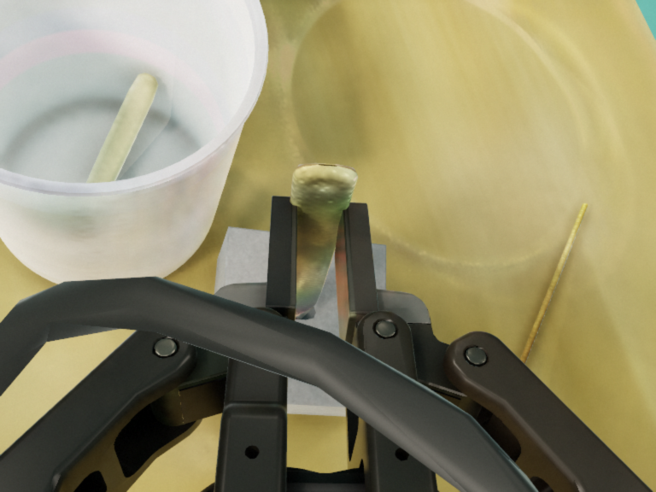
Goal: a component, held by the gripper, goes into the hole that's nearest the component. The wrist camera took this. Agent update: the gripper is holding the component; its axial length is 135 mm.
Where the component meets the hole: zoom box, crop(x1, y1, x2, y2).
crop(250, 260, 350, 360)
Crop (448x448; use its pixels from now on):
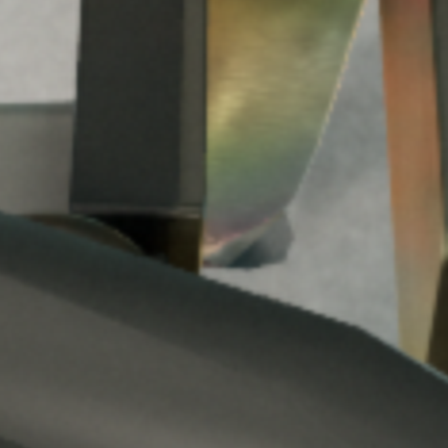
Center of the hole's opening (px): (202,229)
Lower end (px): (203,254)
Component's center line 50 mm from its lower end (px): (240,91)
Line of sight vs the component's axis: 15°
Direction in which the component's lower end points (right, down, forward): [-0.11, 0.36, 0.93]
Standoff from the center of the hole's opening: 4.5 mm
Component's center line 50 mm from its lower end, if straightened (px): (338,122)
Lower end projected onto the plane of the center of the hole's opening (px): (193,264)
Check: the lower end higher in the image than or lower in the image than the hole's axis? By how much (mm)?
Lower, 3.4 mm
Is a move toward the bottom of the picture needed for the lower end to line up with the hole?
No
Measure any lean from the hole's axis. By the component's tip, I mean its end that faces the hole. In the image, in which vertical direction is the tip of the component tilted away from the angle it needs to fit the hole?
Down
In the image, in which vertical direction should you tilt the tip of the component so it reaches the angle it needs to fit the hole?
Up
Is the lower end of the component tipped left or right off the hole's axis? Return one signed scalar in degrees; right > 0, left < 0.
9
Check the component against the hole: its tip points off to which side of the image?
Right
